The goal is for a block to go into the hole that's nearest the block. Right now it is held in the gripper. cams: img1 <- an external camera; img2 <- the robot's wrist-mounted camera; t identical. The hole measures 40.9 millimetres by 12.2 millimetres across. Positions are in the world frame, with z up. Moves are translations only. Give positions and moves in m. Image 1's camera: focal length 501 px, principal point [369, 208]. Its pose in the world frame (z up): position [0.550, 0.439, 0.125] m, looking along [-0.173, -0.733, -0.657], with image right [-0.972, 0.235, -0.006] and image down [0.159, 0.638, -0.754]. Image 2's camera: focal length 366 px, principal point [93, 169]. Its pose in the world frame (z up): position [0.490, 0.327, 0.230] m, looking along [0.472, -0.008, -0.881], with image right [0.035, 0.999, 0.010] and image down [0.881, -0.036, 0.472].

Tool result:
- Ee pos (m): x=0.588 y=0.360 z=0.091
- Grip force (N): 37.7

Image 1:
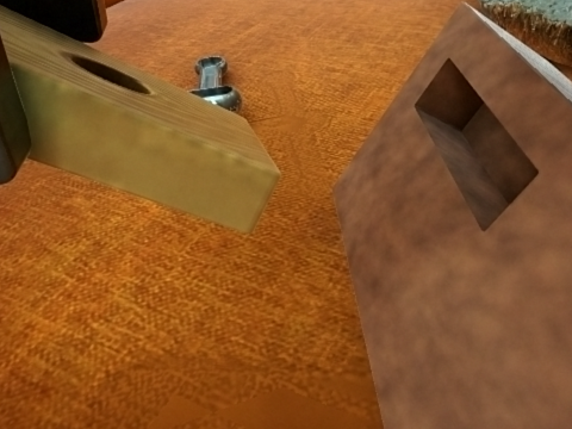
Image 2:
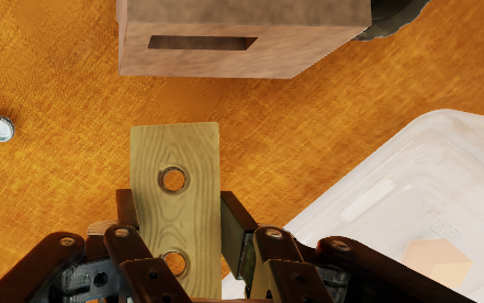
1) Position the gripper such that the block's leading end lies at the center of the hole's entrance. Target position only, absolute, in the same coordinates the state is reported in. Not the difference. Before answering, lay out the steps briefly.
Now at x=0.588 y=0.360 z=0.091
Move by x=-0.037 y=0.007 z=0.006
x: 0.588 - 0.037 = 0.551
y: 0.360 + 0.007 = 0.367
z: 0.091 + 0.006 = 0.097
Final answer: x=0.551 y=0.367 z=0.097
